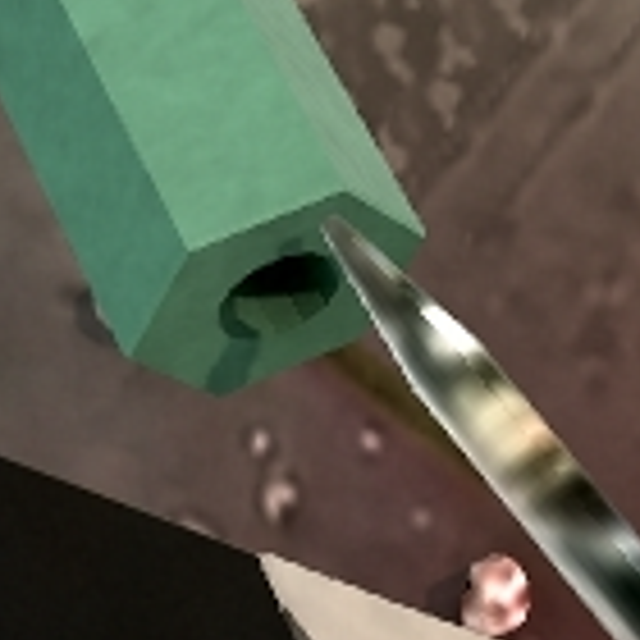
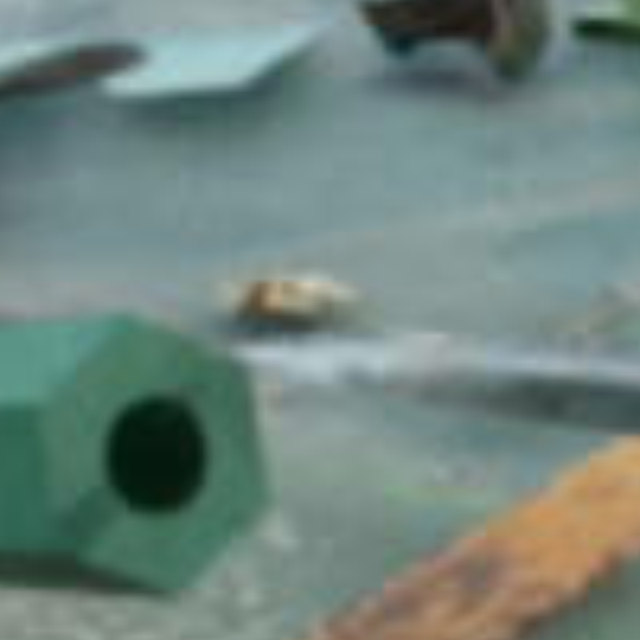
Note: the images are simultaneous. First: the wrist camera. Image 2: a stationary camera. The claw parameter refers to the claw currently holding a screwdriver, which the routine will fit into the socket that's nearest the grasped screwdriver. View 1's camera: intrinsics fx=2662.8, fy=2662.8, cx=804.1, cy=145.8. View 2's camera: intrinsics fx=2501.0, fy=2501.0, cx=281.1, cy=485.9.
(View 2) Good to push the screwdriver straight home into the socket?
Not yet. Tilt the screwdriver's tail end 7° toward the top of the picture and 8° toward the viewer, pivoting on its leading end. Move the screwdriver 8.2 mm toward the bottom of the picture and 7.3 mm toward the viewer. Then guide it straight in.
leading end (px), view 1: (329, 221)
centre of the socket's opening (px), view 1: (280, 296)
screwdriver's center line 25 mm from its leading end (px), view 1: (547, 490)
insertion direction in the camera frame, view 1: [-0.49, -0.73, 0.48]
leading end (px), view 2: (246, 348)
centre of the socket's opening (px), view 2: (157, 456)
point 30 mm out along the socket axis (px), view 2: (383, 453)
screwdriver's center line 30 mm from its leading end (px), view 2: (527, 382)
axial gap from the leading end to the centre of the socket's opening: 2.3 mm
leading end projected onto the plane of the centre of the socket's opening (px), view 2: (230, 349)
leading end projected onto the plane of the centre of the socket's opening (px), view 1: (315, 196)
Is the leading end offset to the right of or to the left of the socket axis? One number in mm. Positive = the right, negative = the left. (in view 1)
5.5
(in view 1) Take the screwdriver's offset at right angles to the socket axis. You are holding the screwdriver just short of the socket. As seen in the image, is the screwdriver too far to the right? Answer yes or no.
Yes
